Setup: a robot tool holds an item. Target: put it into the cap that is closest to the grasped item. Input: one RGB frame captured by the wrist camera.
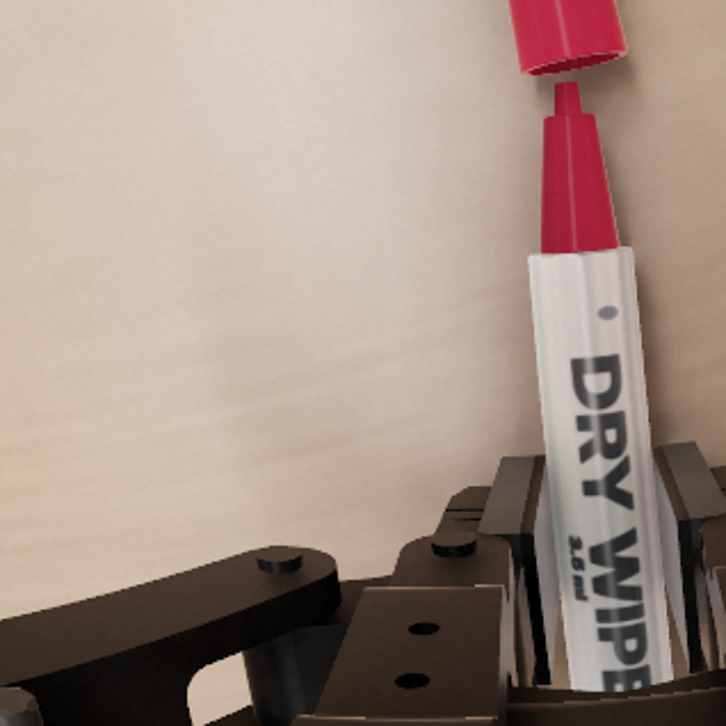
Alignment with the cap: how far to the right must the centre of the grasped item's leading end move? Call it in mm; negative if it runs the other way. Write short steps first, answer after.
Leading end at [566, 83], cap at [574, 64]
Gap along the axis ≈ 2.6 mm
Pushed straight in, it lands at [562, 66]
Its miss has a component of 11.9 px to the left
Scale that way ≈ 6.59 px/mm
Offset = 11.9 / 6.59 = 1.8 mm
So: 1.8
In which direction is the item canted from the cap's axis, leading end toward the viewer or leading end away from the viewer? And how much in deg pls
away, 2°
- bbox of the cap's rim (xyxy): [528, 52, 620, 74]
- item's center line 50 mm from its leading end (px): [594, 409]
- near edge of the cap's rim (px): [573, 58]
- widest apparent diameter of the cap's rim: 94 px
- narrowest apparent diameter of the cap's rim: 11 px
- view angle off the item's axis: 82°
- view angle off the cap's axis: 83°
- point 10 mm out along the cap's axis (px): [587, 128]
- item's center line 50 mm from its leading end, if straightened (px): [634, 400]
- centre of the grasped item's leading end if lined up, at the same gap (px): [577, 80]
